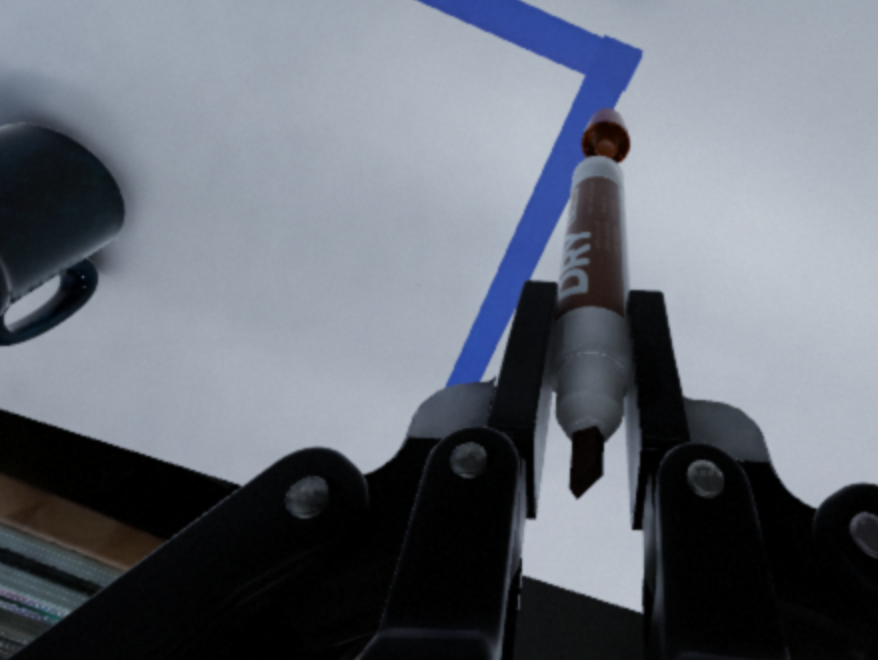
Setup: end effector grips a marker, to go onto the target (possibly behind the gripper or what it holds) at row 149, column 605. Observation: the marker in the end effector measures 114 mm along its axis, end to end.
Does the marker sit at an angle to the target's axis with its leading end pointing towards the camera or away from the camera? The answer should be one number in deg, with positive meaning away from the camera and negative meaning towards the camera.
1
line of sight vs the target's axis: 22°
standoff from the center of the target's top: 19.3 mm
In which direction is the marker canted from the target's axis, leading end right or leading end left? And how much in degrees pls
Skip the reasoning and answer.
left, 1°
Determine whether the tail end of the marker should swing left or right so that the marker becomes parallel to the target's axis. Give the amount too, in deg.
left, 1°
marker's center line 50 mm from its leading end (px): (595, 258)
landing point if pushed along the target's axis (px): (600, 157)
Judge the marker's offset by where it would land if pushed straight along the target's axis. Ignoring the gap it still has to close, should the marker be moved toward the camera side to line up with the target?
Yes
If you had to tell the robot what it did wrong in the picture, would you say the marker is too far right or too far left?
I'd say it's too far left.
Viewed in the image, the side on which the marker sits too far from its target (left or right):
Left
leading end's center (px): (598, 179)
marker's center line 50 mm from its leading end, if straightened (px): (592, 260)
